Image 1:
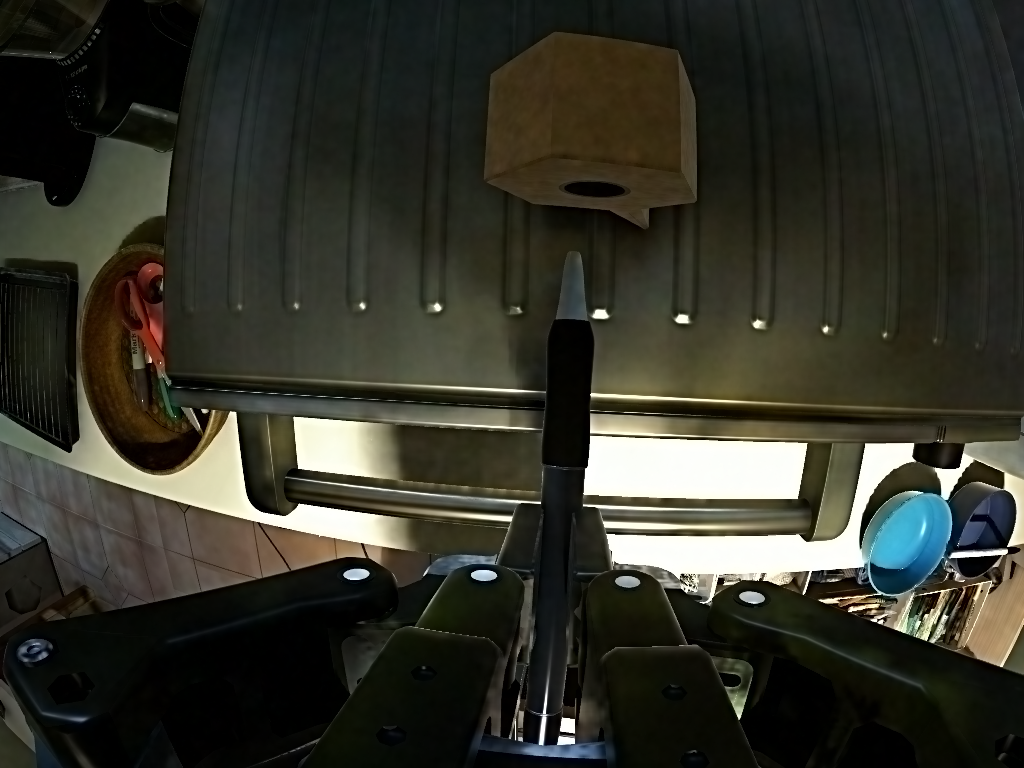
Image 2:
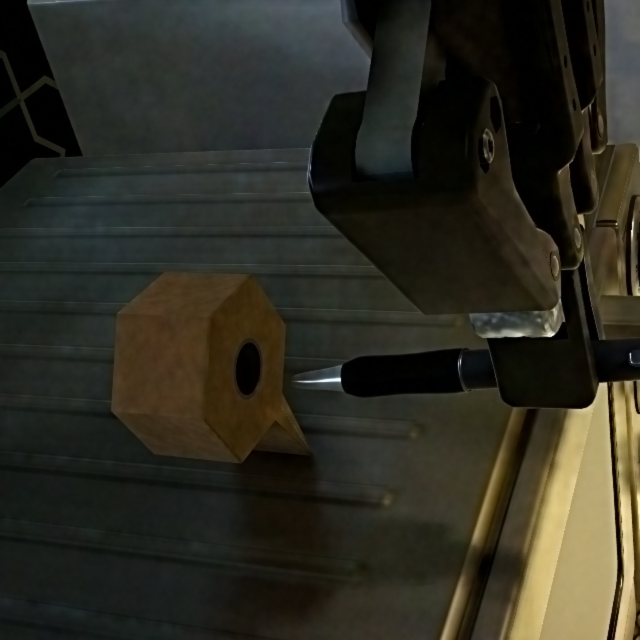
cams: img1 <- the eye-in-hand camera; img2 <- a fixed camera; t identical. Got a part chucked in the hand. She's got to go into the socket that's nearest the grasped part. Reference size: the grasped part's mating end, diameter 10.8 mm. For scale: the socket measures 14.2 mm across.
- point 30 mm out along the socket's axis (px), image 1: (588, 317)
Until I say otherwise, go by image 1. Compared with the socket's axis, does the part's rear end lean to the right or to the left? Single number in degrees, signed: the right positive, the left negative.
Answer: +1
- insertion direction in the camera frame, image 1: [0.05, -0.99, -0.16]
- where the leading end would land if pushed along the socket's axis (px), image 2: (241, 377)
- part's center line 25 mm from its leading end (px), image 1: (569, 361)
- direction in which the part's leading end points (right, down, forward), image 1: [0.05, -1.00, -0.02]
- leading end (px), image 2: (293, 381)
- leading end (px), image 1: (573, 252)
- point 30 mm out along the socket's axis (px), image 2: (350, 375)
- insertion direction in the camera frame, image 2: [-0.91, -0.04, 0.41]
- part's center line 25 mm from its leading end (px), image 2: (379, 375)
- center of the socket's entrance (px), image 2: (248, 368)
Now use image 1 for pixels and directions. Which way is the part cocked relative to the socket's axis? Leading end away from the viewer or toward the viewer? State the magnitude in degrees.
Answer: 8° away
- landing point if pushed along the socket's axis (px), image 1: (576, 188)
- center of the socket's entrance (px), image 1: (594, 189)
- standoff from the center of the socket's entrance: 15.2 mm
